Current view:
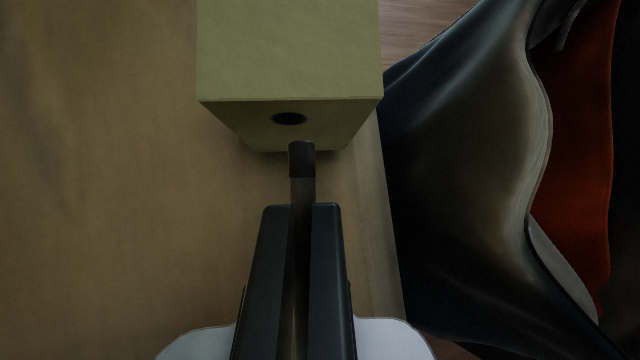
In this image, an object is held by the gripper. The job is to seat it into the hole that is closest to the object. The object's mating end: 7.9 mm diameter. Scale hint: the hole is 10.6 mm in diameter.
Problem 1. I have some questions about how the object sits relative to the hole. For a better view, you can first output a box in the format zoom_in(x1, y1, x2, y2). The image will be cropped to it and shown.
zoom_in(200, 60, 400, 260)
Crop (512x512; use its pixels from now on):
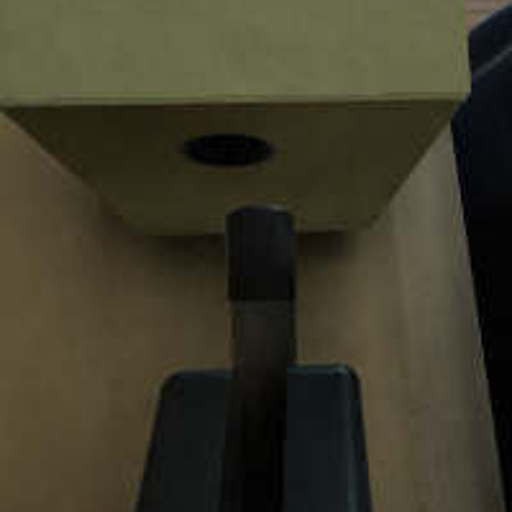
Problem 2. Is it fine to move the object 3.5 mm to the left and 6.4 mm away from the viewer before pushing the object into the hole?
No. Swing the object's back end 8° toward the viewer, pivoting on its leading end. Then make that move, and slide it straight in.
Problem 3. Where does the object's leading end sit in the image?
[259, 208]
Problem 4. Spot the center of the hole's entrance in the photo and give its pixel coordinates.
[228, 151]
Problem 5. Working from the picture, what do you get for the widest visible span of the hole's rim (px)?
86
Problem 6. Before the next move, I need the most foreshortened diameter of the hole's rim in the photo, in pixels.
31
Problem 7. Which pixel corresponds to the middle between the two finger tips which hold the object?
[266, 436]
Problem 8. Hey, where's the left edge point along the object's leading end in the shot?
[223, 209]
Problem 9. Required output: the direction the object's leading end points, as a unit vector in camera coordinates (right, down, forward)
[-0.03, -1.00, -0.05]
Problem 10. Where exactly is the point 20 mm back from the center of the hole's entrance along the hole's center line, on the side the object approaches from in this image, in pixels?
[232, 311]
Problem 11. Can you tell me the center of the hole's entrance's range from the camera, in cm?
7.3 cm
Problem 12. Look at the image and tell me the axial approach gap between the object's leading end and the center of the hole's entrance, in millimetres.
9.0
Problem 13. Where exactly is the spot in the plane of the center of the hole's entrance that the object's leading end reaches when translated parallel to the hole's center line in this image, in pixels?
[256, 131]
